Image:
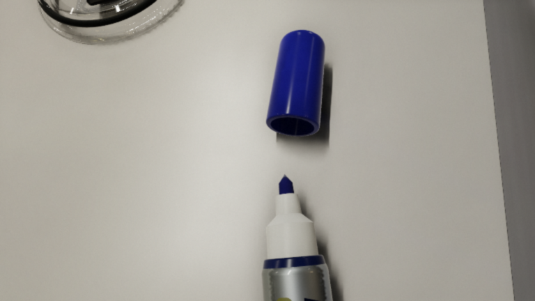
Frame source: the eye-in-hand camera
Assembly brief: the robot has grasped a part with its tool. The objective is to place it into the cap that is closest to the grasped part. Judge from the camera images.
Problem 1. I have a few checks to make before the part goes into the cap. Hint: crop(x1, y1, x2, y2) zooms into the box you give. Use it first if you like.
crop(170, 51, 420, 301)
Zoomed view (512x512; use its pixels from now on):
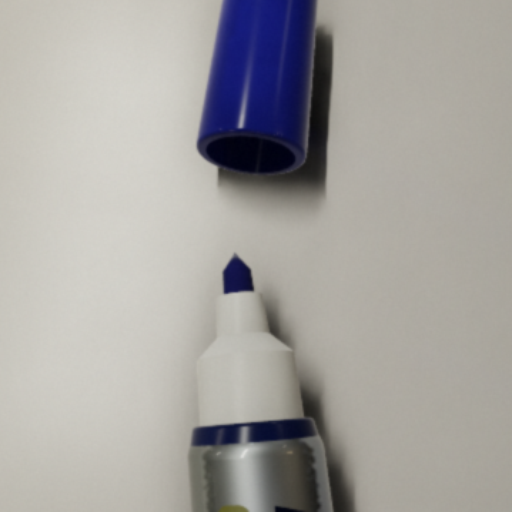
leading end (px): (234, 252)
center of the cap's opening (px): (250, 155)
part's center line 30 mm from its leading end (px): (256, 460)
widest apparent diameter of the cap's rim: 89 px
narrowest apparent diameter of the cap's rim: 35 px
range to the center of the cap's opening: 10.3 cm
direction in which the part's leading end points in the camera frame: [-0.08, -0.94, 0.35]
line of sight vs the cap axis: 67°
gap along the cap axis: 18.2 mm
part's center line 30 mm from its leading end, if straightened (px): (208, 457)
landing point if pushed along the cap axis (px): (248, 146)

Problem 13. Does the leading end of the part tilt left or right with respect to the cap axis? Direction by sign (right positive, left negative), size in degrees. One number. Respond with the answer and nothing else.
-13

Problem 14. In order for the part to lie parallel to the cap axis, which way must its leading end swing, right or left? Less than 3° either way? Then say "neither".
right

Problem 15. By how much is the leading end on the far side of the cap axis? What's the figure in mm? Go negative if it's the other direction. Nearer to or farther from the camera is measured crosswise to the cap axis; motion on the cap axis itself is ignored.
-3.8

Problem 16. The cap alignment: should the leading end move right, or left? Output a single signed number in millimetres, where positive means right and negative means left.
0.5

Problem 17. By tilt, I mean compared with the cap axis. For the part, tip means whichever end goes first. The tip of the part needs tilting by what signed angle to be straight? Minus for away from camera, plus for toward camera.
+2°

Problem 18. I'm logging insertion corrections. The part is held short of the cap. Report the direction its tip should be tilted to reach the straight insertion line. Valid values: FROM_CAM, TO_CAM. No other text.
TO_CAM
